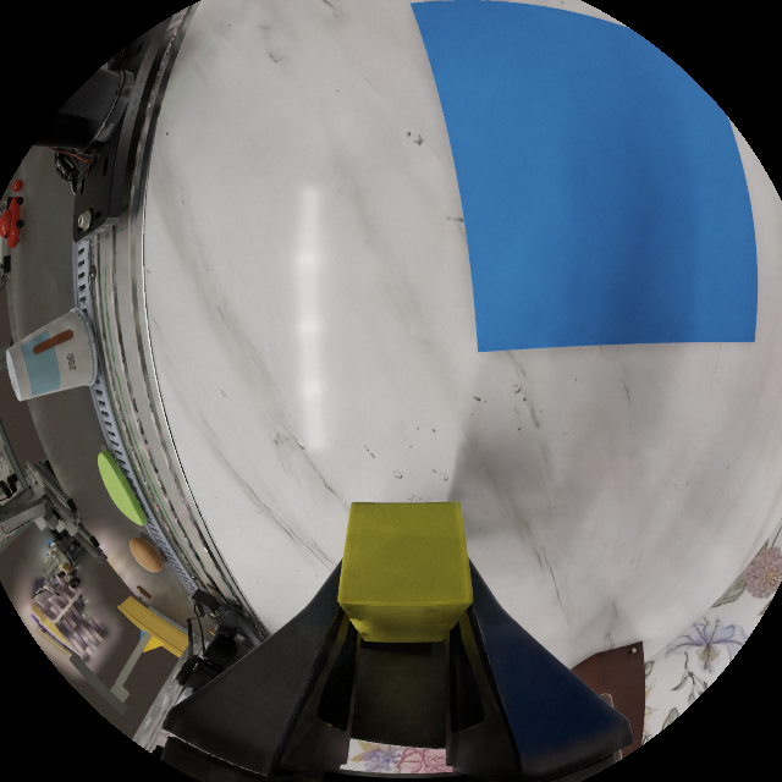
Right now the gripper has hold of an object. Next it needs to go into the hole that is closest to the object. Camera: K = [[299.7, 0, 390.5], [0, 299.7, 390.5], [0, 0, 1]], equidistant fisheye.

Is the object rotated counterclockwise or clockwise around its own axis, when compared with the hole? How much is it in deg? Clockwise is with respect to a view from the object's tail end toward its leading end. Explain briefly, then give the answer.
Across its leading end, its midline runs from (366, 608) to (441, 608)
Matched to the hole, that would run from (366, 604) to (441, 612)
So it's rolled about 7° counterclockwise
Final answer: Counterclockwise, 7°
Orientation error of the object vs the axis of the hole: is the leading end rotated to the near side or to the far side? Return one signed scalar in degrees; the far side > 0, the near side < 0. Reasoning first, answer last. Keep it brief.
If it were straight, the object would be seen about 27° from end-on
It's seen about 15° from end-on
Its tail end leans 27 - 15 = 12° to the near side, so its leading end points to the far side
Final answer: 12
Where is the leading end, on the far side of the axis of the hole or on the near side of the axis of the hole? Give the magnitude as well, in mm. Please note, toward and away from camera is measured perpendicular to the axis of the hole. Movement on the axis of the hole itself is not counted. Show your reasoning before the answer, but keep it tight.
Leading end at (404, 609), hole at (396, 619)
Gap along the axis ≈ 9.8 mm
Pushed straight in, it lands at (404, 619)
Its miss has a component of 0.4 px to the far side
Scale that way ≈ 1.98 px/mm
Offset = 0.4 / 1.98 = 0.2 mm
Final answer: Far side, 0.2 mm
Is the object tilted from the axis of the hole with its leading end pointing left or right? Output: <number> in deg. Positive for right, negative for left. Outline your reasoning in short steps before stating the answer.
Leading end at (404, 609)
50 mm back along its center line: (405, 561)
If it were straight, that would be at (404, 529)
The difference has a component of 0.2 px left
At about 3.74 px/mm, that's 0.2 / 3.74 = 0.1 mm
Its tail end leans asin(0.1 / 50) = 0° that way
Final answer: 0
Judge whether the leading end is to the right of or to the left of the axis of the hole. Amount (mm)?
Right, 2.9 mm
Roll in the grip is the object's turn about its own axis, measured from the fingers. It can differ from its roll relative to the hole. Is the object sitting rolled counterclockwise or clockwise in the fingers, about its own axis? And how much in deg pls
Counterclockwise, 1°
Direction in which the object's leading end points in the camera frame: [0.03, 0.84, 0.55]
